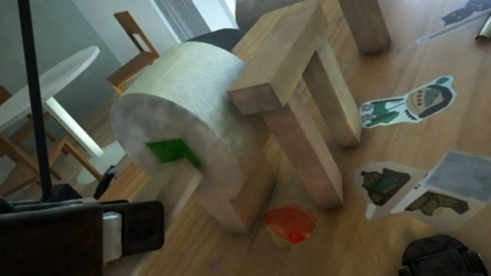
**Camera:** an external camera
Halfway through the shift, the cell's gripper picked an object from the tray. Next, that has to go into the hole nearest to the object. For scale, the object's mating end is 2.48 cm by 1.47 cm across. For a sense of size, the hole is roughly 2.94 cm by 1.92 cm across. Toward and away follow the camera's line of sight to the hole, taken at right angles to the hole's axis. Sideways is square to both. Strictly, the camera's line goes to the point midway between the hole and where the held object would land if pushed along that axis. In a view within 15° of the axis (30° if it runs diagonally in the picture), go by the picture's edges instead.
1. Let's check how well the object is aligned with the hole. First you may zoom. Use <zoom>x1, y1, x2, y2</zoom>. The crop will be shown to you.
<zoom>40, 36, 280, 276</zoom>
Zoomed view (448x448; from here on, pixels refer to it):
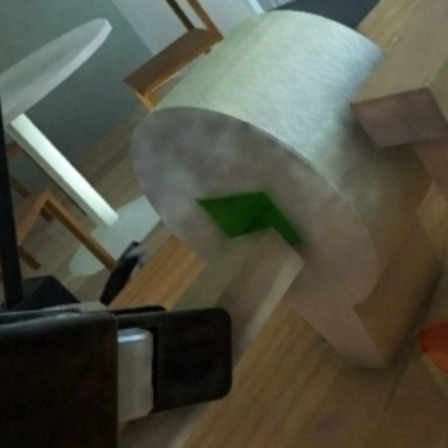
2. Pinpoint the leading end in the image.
[264, 250]
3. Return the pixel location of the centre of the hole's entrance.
[249, 220]
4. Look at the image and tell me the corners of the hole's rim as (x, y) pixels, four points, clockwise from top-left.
[198, 201], [264, 191], [302, 241], [236, 246]
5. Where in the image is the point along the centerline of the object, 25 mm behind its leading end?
[215, 318]
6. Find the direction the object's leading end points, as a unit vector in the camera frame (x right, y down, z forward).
[0.42, -0.68, 0.60]
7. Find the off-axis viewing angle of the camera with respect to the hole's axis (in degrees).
61 degrees
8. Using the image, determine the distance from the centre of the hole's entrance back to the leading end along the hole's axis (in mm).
3.9 mm
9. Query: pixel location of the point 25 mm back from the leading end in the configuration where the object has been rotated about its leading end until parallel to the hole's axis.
[215, 318]
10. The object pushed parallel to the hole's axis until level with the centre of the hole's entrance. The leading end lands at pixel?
[271, 240]
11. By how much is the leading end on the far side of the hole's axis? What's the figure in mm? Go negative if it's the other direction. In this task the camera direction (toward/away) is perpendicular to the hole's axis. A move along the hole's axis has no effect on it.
1.8
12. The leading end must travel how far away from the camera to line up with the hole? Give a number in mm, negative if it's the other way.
-1.8
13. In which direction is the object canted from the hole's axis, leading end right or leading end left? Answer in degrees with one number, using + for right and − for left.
0
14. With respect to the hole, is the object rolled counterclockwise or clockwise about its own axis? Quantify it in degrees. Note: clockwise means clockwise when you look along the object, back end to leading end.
counterclockwise, 8 degrees
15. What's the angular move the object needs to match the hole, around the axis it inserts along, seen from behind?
8 degrees clockwise
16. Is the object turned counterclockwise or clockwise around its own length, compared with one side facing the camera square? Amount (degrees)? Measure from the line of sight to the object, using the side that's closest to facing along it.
clockwise, 22 degrees
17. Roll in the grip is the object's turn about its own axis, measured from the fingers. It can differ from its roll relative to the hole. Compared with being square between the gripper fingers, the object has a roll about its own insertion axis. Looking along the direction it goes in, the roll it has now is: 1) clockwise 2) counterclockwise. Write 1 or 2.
2
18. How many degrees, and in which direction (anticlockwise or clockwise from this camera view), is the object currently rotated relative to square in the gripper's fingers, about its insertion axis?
8°, anticlockwise
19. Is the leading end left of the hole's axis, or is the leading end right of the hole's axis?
right
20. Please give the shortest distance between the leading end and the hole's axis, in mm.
8.6 mm
